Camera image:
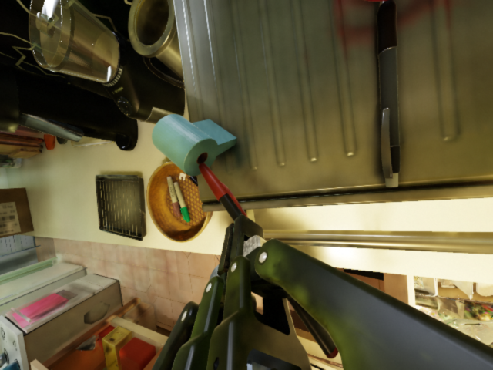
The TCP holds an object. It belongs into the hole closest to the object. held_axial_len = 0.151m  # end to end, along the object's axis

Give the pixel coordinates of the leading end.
(201, 165)
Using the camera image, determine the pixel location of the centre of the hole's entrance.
(202, 158)
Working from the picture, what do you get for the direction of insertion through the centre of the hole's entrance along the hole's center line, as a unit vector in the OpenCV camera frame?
[-0.76, -0.59, 0.27]
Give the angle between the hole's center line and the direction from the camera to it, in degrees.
56°
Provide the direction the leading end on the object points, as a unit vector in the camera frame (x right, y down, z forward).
[-0.59, -0.74, 0.33]
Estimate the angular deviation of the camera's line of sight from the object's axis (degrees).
56°
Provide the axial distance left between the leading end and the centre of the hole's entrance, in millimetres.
3 mm
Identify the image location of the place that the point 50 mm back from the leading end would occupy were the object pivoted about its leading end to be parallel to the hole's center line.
(244, 200)
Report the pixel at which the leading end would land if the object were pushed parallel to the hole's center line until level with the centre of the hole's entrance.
(199, 163)
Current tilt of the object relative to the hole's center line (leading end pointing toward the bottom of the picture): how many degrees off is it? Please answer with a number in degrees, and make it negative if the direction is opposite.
-13
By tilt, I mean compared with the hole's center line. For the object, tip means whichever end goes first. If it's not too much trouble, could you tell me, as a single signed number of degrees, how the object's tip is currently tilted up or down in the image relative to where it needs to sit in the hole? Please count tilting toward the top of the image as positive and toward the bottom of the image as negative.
+13°
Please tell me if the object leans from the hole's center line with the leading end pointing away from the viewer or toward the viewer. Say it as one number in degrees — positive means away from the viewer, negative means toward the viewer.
+3
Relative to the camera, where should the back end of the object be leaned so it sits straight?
Away from the camera
